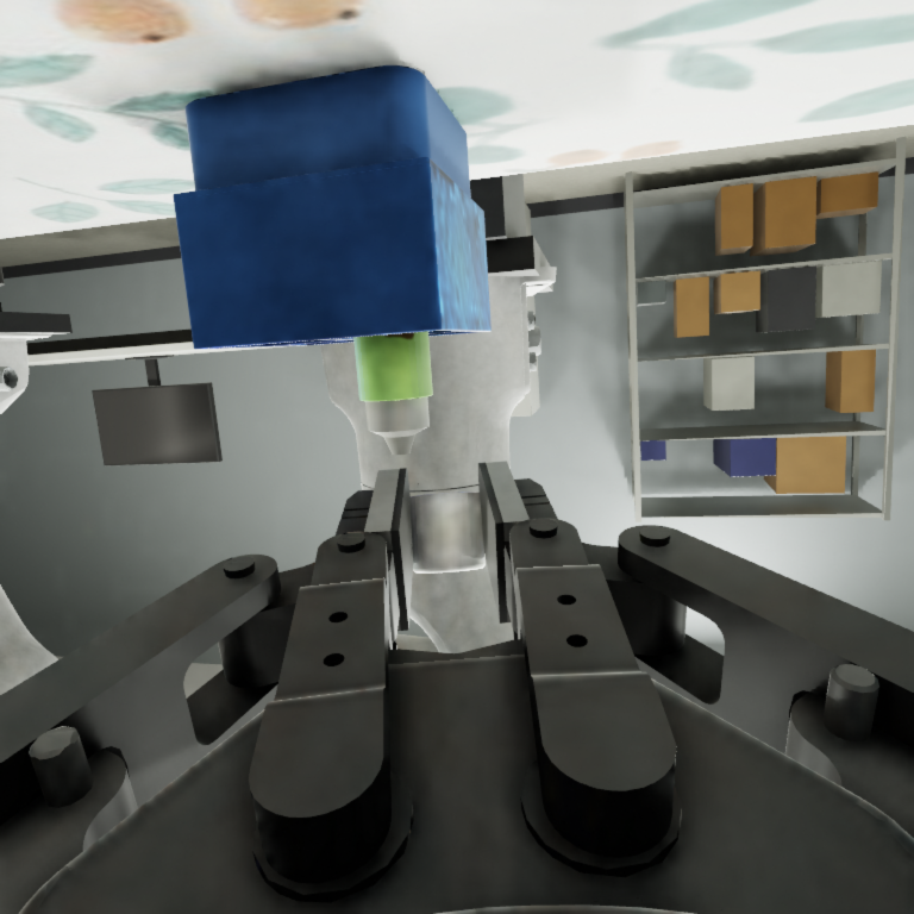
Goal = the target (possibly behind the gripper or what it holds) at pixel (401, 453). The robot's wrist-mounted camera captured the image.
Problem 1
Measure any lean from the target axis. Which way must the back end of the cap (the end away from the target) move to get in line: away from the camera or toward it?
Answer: Away from the camera

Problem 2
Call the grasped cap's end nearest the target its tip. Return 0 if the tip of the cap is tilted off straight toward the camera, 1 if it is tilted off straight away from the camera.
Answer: 1

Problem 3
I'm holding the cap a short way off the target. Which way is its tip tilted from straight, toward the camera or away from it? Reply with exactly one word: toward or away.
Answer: away

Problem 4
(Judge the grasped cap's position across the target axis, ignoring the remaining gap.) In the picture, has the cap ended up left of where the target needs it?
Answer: No
